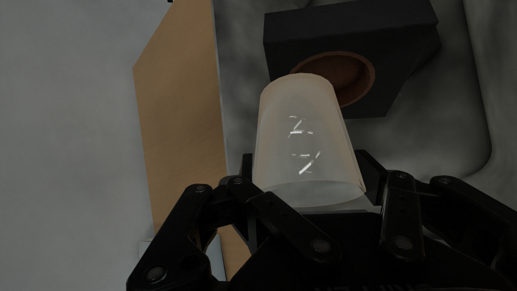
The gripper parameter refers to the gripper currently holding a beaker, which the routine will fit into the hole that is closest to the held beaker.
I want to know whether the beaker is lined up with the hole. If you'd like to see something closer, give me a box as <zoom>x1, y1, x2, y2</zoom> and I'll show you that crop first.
<zoom>170, 0, 430, 260</zoom>
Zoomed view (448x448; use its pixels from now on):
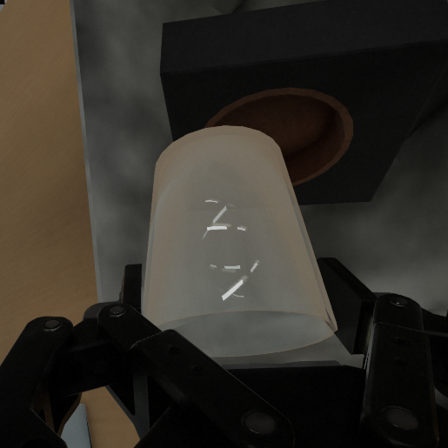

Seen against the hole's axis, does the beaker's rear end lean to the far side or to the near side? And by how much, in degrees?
far side, 1 degree

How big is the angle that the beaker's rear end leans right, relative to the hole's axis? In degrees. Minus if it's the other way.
+3
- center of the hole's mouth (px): (271, 148)
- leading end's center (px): (217, 171)
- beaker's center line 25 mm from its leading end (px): (221, 216)
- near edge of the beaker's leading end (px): (209, 126)
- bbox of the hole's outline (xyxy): [202, 94, 345, 187]
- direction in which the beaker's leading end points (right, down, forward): [-0.01, -0.90, 0.44]
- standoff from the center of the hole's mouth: 10.7 mm
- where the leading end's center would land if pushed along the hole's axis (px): (216, 153)
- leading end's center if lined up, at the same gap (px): (272, 166)
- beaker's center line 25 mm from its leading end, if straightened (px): (218, 216)
